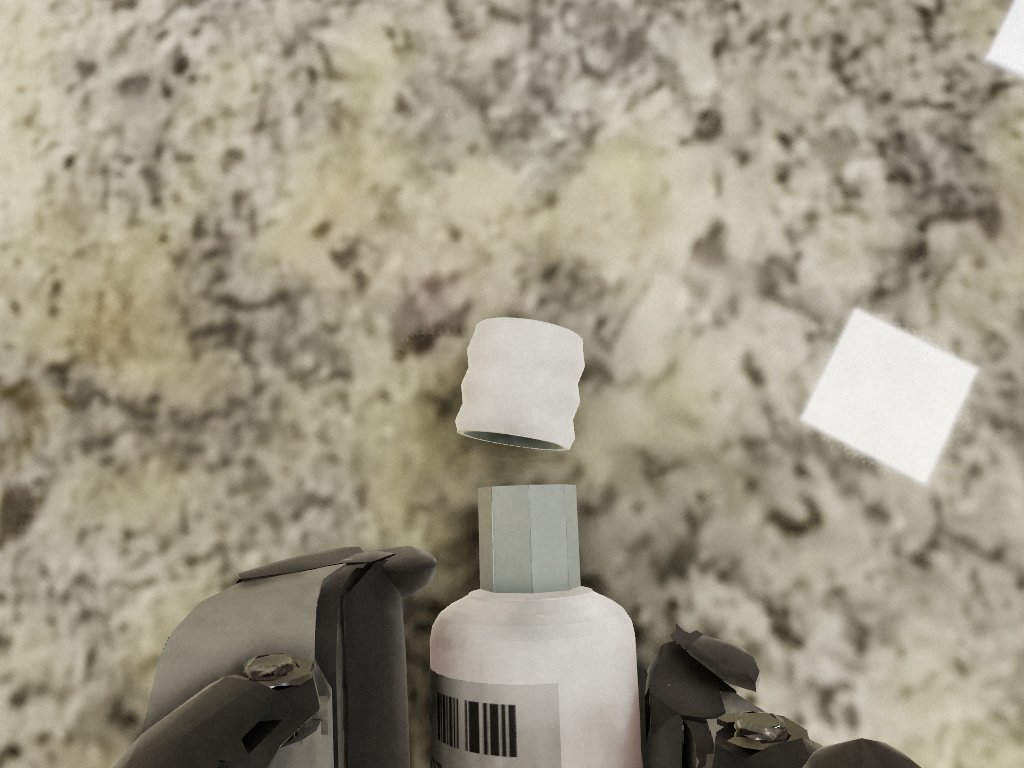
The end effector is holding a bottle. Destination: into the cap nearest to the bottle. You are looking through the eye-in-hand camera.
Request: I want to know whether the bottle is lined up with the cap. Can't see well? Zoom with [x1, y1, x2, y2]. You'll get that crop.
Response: [330, 238, 860, 768]
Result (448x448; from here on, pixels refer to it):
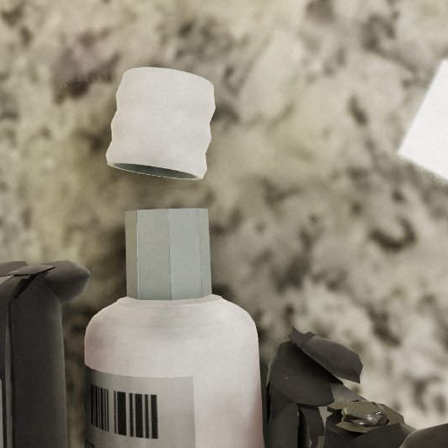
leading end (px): (166, 210)
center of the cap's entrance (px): (154, 171)
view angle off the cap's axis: 84°
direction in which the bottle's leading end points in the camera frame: [-0.03, -0.98, 0.18]
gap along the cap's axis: 7.6 mm
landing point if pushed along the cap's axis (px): (172, 171)

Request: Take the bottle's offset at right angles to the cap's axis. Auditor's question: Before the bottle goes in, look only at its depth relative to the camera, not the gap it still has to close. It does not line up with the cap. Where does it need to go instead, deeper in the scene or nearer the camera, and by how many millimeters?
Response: Deeper in the scene, 3.7 mm

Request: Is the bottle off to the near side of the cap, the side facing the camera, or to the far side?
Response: near

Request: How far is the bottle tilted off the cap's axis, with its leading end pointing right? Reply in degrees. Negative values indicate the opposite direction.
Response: -10

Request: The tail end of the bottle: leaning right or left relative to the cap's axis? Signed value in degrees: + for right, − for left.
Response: 10

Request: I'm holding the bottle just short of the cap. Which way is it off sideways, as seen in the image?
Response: Right.

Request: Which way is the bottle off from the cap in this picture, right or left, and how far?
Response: Right, 3.4 mm
